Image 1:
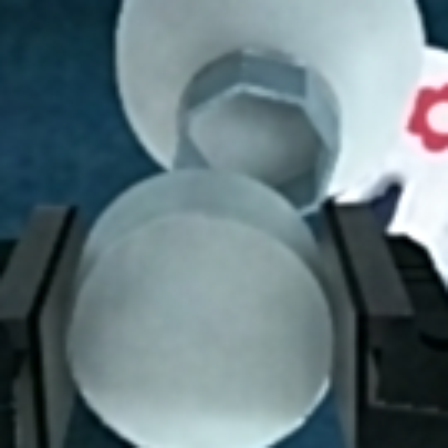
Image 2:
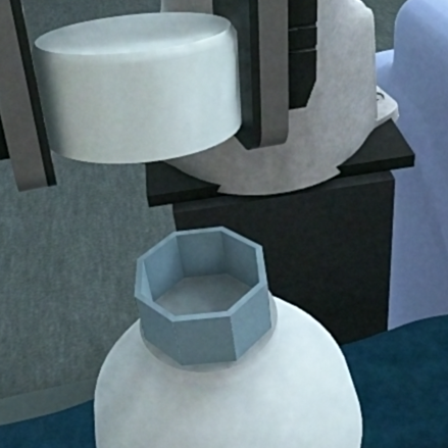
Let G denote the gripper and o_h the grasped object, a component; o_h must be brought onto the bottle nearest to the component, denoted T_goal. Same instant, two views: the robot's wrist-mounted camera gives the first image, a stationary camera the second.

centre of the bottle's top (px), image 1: x=253, y=160
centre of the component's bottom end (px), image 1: x=200, y=285
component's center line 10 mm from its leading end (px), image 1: x=201, y=316
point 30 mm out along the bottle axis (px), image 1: x=243, y=253
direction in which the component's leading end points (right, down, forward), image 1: [0.05, -0.19, 0.98]
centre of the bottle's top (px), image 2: x=199, y=270
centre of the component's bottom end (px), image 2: x=143, y=126
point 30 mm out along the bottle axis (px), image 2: x=179, y=157
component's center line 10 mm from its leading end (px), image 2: x=137, y=73
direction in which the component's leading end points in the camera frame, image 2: [0.09, 0.91, 0.40]
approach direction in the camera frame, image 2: [0.16, 0.80, 0.57]
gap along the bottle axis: 38.7 mm
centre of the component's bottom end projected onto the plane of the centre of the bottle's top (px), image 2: x=174, y=277
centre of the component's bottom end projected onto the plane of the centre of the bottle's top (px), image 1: x=222, y=160
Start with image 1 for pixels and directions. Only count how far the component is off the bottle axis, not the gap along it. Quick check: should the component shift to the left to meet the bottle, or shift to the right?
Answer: It should shift to the right.
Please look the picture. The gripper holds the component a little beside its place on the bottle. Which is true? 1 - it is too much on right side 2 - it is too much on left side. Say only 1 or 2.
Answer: 2
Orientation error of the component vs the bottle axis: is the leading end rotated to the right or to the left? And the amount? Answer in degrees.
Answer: 5° left
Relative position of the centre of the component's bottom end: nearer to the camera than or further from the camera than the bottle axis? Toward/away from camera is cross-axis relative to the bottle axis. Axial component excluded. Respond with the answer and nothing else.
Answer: further
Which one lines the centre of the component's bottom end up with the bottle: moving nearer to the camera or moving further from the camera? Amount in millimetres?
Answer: 0.9 mm nearer
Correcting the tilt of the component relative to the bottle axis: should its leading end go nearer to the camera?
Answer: yes
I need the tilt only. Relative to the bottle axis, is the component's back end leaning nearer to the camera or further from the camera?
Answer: nearer
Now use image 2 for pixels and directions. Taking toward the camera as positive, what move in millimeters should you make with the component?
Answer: -0.8 mm
